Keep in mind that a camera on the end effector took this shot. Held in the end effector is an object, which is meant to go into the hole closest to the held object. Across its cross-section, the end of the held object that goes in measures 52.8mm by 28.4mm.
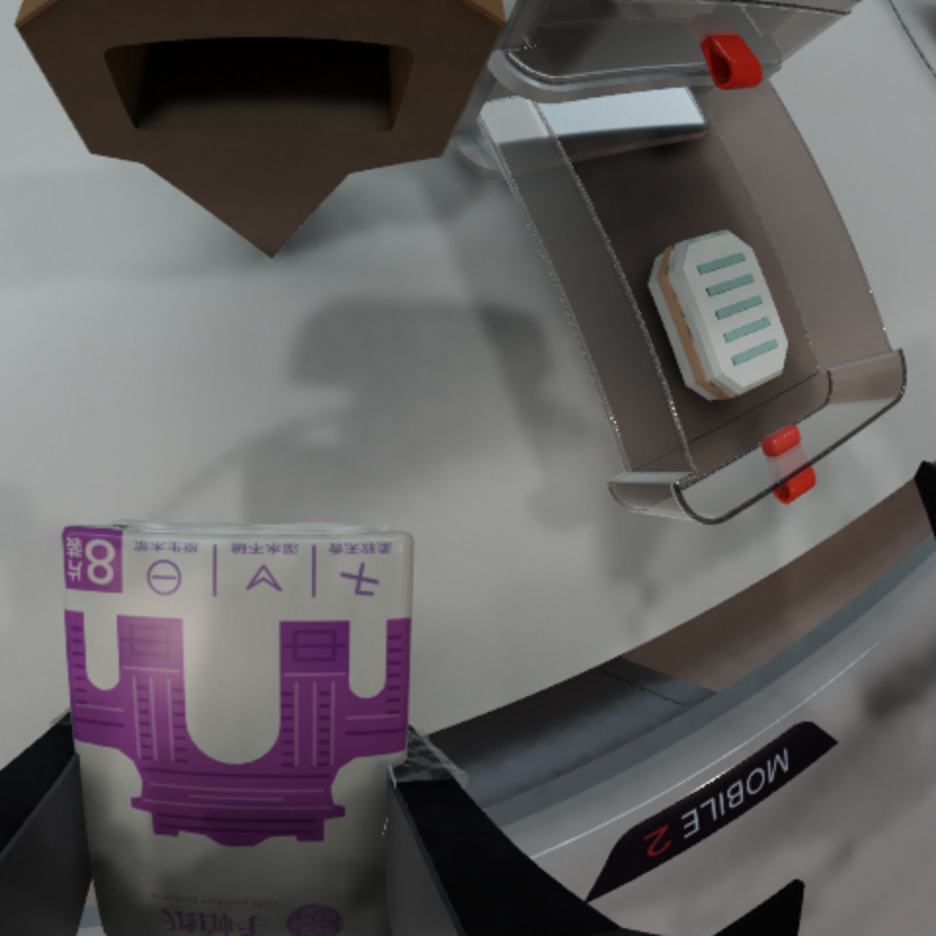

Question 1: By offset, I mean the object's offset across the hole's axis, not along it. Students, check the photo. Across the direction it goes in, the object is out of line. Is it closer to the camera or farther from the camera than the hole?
Farther
